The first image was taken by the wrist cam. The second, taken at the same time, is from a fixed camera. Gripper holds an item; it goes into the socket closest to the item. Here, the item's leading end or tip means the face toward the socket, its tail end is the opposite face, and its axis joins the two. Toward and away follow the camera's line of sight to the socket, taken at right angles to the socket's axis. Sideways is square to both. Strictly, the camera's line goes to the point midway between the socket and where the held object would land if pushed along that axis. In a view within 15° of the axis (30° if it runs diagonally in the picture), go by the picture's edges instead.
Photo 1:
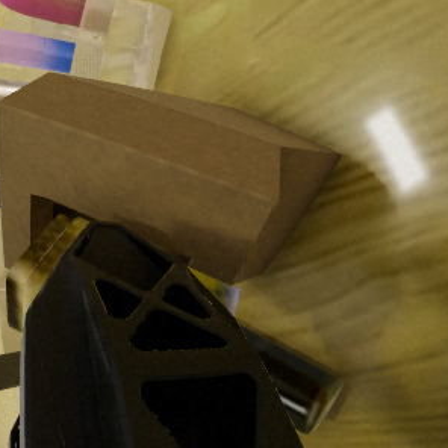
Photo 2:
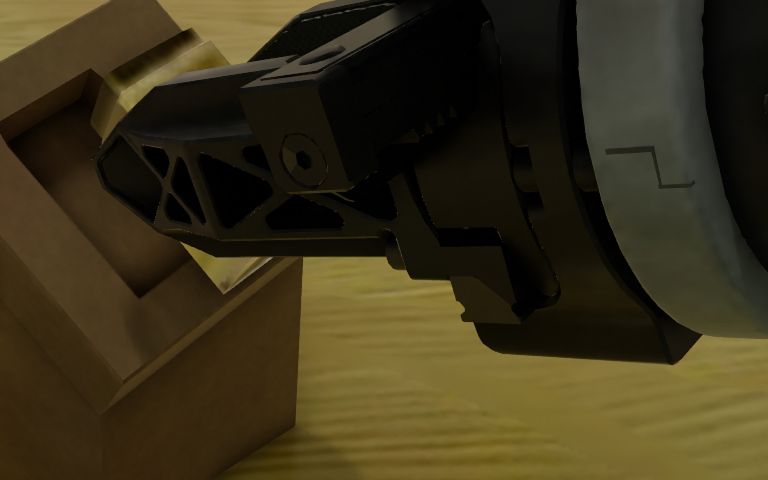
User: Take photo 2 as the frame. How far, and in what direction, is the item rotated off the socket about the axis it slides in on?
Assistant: 2 degrees clockwise

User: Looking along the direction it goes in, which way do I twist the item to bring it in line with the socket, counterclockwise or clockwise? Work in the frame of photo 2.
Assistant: Twist it 2° counterclockwise.

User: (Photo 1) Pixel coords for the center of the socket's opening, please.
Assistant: (102, 258)

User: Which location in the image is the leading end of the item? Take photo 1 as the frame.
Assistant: (138, 280)

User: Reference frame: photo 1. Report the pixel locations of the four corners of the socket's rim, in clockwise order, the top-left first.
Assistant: (30, 191), (195, 257), (168, 316), (30, 255)

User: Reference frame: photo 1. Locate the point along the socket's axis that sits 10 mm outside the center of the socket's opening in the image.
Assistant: (84, 285)

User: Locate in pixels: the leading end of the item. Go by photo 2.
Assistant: (197, 183)

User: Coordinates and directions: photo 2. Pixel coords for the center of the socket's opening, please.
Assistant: (115, 179)

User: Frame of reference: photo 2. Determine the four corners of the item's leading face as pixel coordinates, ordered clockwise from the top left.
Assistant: (85, 129), (173, 78), (304, 235), (222, 295)

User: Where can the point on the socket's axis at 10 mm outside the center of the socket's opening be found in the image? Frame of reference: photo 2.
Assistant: (125, 157)

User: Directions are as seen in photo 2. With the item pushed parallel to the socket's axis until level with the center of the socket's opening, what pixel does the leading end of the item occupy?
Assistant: (186, 201)

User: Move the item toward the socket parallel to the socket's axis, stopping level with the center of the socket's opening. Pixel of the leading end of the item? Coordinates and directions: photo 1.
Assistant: (151, 253)

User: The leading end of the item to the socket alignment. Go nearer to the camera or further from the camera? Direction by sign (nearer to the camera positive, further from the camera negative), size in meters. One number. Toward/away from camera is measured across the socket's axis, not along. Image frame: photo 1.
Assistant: -0.0100

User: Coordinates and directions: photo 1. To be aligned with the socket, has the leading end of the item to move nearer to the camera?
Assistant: no
